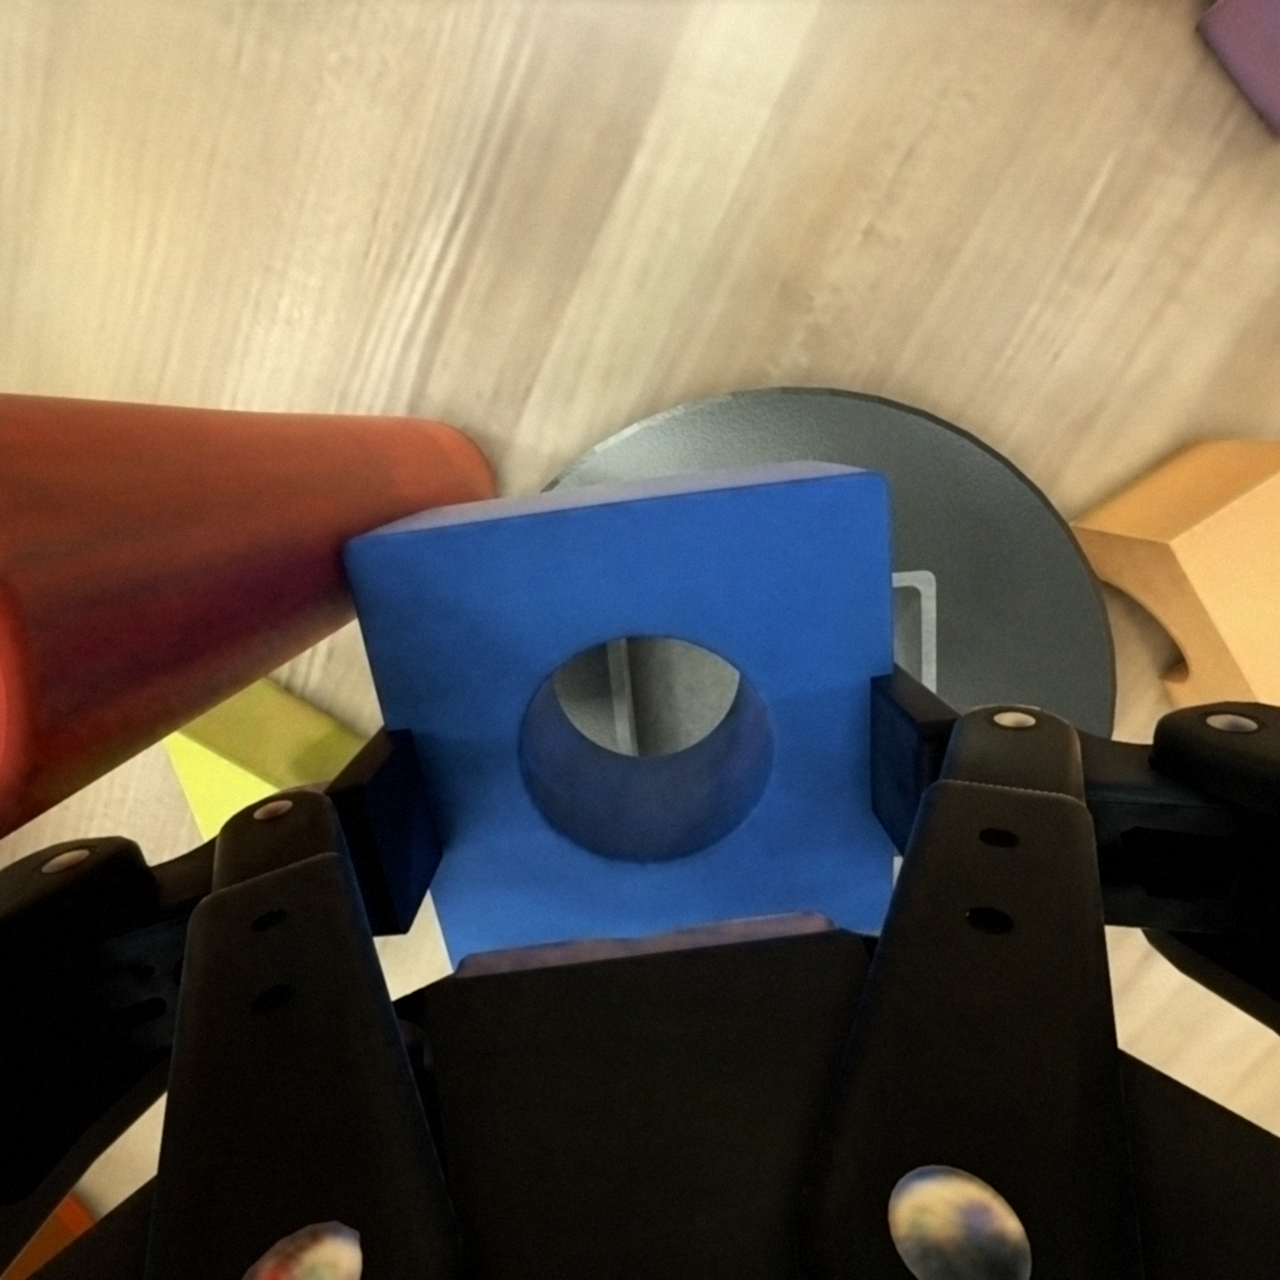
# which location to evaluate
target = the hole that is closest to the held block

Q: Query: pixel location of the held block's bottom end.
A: [643, 670]
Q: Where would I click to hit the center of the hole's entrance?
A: [775, 739]
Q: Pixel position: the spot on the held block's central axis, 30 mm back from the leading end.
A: [644, 734]
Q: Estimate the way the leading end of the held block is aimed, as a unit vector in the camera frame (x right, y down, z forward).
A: [0.00, -0.30, 0.95]
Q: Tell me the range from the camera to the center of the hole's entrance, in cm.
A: 18.5 cm
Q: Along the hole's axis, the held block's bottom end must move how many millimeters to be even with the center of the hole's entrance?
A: 35.2 mm
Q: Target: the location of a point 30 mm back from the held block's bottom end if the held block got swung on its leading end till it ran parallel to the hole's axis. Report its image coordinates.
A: [640, 727]
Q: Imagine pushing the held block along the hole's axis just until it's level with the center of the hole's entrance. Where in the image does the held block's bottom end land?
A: [646, 627]
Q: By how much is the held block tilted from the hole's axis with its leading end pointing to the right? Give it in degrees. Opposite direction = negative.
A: -0.7
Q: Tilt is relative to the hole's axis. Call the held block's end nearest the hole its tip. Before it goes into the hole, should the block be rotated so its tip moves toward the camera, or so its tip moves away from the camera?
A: It should be rotated so its tip moves away from the camera.
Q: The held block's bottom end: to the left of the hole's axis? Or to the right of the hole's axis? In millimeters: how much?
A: Left, 25.7 mm
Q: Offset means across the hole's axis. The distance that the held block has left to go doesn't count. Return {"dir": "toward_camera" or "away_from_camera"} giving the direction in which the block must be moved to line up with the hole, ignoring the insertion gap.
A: {"dir": "away_from_camera"}
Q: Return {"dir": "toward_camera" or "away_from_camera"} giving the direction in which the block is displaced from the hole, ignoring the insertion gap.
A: {"dir": "toward_camera"}
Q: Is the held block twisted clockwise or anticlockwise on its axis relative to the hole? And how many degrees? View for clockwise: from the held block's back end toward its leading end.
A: Anticlockwise, 1.4°
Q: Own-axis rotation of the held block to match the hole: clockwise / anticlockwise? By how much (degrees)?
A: Clockwise, 1.4°
